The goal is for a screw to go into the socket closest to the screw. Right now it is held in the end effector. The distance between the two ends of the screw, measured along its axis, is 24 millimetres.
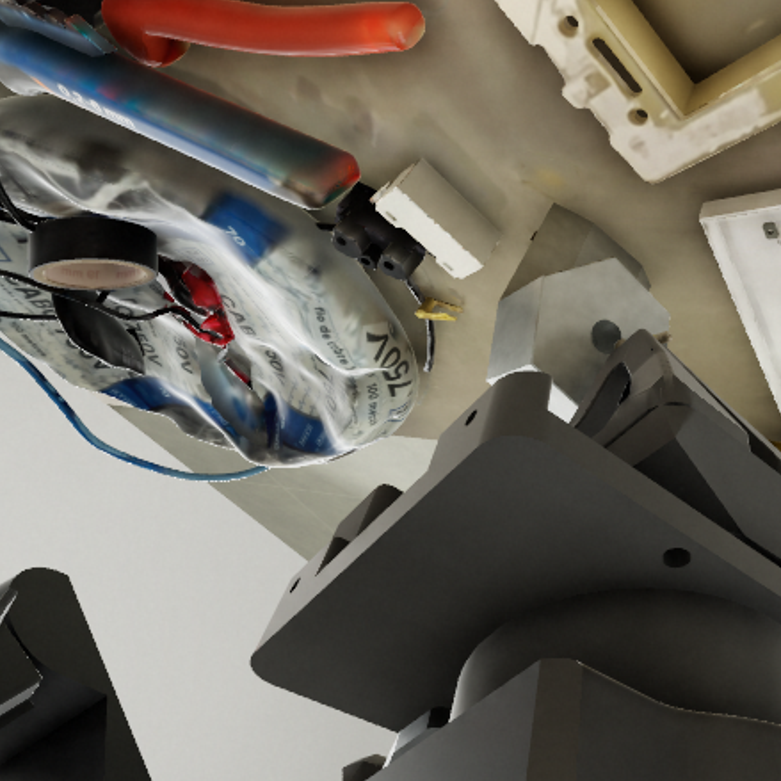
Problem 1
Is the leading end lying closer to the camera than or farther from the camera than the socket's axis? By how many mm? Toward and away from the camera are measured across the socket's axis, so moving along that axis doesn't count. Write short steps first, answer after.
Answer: Leading end at (621, 350), socket at (606, 336)
Gap along the axis ≈ 1.6 mm
Pushed straight in, it lands at (618, 351)
Its miss has a component of 6.3 px farther from the camera
Scale that way ≈ 2.79 px/mm
Offset = 6.3 / 2.79 = 2.3 mm
Final answer: farther, 2.3 mm
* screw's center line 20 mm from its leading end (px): (659, 338)
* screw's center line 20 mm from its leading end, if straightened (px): (659, 337)
